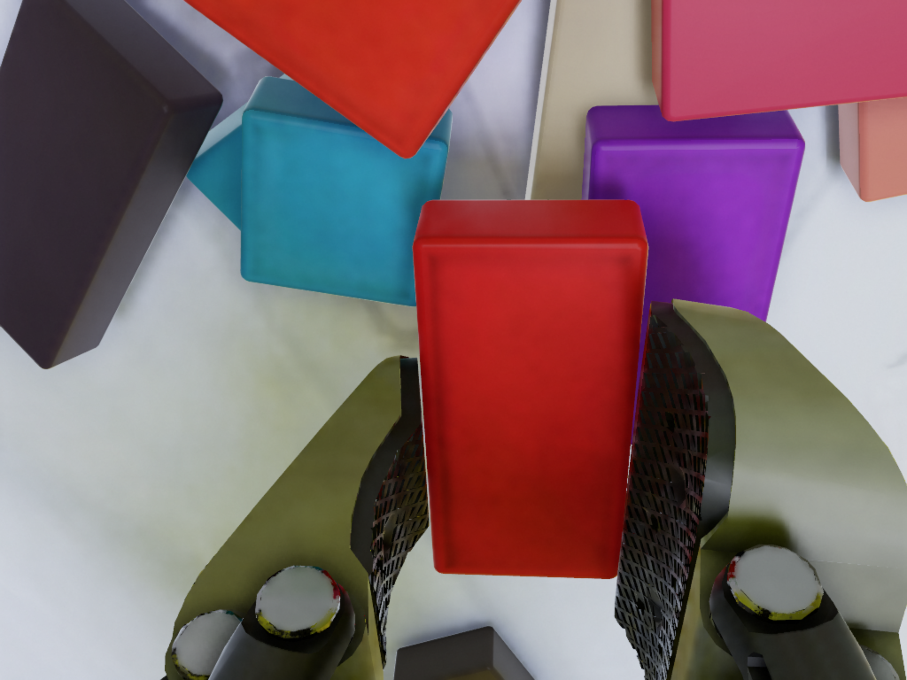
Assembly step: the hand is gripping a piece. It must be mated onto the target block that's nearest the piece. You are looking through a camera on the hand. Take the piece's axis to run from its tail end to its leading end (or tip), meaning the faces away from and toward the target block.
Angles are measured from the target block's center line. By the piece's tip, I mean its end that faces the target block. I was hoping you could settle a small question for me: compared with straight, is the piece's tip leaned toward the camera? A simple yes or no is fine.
No

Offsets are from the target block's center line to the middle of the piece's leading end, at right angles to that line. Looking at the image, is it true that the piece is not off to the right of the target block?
Yes
